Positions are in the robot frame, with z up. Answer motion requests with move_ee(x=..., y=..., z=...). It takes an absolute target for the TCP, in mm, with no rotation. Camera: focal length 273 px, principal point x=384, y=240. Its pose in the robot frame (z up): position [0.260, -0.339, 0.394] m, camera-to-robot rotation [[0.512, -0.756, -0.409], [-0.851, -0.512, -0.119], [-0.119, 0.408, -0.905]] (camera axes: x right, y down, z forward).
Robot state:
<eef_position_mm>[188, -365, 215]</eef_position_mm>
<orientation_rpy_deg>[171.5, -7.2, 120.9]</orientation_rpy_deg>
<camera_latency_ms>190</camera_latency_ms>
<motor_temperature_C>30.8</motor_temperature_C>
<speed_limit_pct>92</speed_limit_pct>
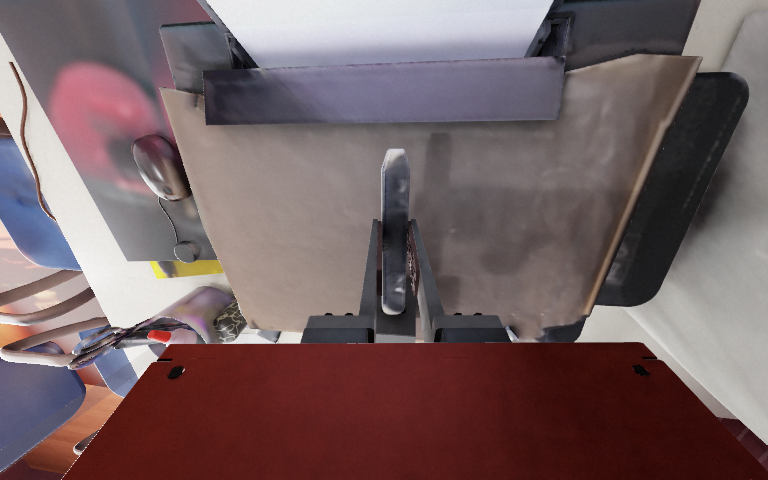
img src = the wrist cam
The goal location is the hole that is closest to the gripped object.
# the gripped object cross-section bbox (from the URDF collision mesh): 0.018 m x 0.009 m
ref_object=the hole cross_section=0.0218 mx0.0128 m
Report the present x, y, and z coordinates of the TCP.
[188, -365, 215]
